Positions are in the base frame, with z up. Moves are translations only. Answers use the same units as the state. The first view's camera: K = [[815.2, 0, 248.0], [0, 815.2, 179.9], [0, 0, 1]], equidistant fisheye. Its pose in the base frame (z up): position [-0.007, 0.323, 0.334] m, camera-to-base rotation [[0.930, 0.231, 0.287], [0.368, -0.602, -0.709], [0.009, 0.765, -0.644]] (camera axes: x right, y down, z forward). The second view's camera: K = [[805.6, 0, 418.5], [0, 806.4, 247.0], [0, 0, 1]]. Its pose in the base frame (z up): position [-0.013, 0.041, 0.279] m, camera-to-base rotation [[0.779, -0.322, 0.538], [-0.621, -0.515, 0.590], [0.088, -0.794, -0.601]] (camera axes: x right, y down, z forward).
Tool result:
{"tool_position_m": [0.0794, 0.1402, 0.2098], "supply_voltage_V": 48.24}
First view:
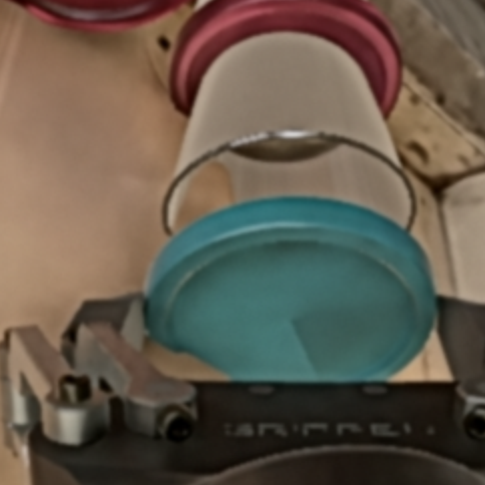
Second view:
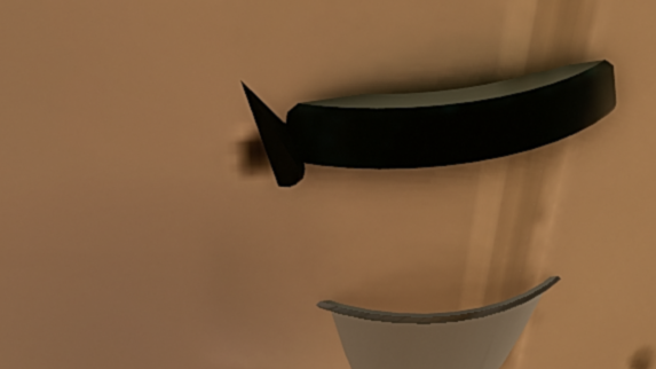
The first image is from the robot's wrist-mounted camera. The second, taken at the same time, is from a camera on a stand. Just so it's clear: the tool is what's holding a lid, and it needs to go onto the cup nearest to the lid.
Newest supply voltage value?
48.24 V
